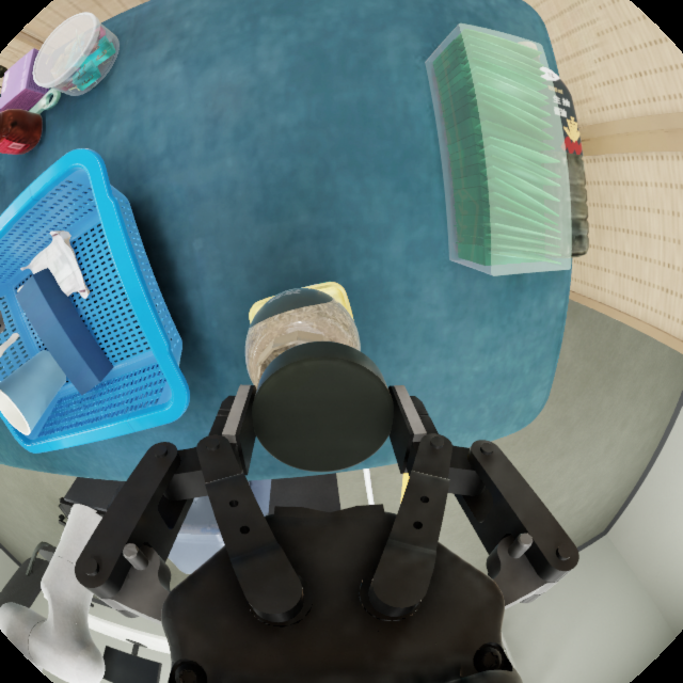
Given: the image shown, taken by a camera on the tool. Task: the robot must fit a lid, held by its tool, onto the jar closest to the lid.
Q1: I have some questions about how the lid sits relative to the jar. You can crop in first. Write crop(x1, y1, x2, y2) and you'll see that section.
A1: crop(180, 240, 420, 480)
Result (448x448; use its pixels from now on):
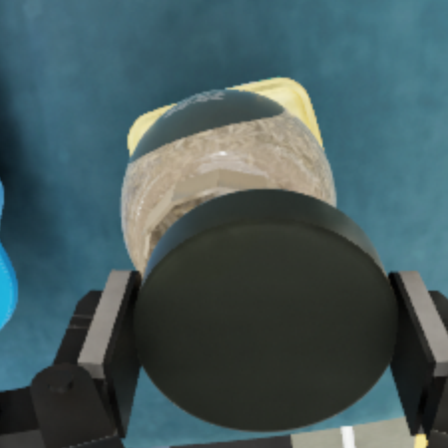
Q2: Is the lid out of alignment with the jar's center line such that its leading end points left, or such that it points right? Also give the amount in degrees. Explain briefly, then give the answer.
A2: Leading end at [264, 297]
10 mm back along its center line: [265, 320]
If it were straight, that would be at [266, 319]
The difference has a component of 0.8 px left
At about 4.06 px/mm, that's 0.8 / 4.06 = 0.2 mm
Its rear end leans asin(0.2 / 10) = 1° that way, so its leading end points right
=> 1° right
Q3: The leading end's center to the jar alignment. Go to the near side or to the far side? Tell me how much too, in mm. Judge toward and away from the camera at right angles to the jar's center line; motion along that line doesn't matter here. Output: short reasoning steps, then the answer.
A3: Leading end at [264, 297], jar at [226, 271]
Gap along the axis ≈ 28.2 mm
Pushed straight on, it lands at [260, 247]
Its miss has a component of 23.1 px to the near side
Scale that way ≈ 2.84 px/mm
Offset = 23.1 / 2.84 = 8.1 mm
=> 8.1 mm to the far side
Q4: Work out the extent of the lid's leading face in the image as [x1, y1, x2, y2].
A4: [145, 186, 383, 386]
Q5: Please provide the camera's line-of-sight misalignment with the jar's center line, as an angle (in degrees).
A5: 30
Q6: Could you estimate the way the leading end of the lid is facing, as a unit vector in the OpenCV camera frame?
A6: [-0.08, -0.39, 0.92]
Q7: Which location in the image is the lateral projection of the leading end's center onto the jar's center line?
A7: [225, 324]
